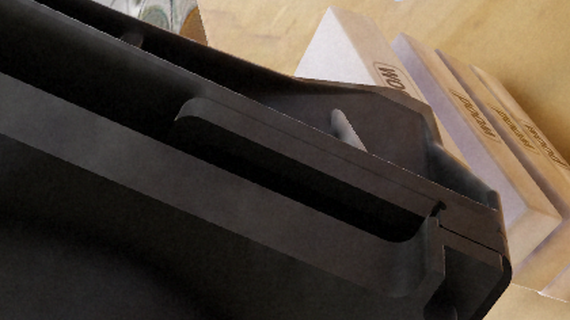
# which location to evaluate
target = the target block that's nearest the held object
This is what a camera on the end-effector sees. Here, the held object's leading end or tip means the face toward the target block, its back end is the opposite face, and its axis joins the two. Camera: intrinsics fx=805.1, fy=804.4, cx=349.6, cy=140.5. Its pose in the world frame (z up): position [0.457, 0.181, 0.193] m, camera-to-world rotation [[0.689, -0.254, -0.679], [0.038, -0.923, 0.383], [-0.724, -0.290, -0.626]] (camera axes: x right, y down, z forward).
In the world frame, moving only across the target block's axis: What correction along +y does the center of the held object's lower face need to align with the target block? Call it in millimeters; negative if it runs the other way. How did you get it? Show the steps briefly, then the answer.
Move toward the bottom of the picture ≈ -0.5 mm, along [-0.53, -0.85, 0.00]
Move to the far side ≈ 0.0 mm, along [-0.85, 0.53, 0.00]
y: -0.5 × -0.85 + 0.0 × 0.53 = 0.4 mm
So: 0.4

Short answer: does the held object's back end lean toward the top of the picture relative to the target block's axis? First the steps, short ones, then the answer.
Leading end at (400, 131)
10 mm back along its center line: (368, 124)
If it were straight, that would be at (372, 119)
The difference has a component of 6.4 px toward the bottom of the picture
At about 3.99 px/mm, that's 6.4 / 3.99 = 1.6 mm
Its back end leans asin(1.6 / 10) = 9° that way, so its leading end points toward the top of the picture
So: No

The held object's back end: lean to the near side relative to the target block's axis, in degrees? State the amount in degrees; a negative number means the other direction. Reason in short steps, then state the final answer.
If it were straight, the held object would be seen about 48° from end-on
It's seen about 55° from end-on
Its back end leans 55 - 48 = 7° to the far side, so its leading end points to the near side
So: -7

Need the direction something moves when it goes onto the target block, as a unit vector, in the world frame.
[0.00, 0.00, -1.00]

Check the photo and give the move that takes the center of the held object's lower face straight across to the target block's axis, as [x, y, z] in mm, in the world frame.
[0.2, 0.4, 0.0]

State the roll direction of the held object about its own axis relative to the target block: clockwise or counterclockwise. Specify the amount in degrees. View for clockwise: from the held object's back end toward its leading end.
0°

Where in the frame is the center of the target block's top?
(427, 140)

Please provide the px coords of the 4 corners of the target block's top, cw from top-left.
(400, 28), (531, 205), (460, 279), (349, 92)

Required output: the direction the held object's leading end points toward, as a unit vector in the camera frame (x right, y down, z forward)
[0.84, 0.17, 0.52]

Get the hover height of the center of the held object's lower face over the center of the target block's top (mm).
10.2 mm

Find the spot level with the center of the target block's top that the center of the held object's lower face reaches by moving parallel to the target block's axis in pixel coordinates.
(426, 142)
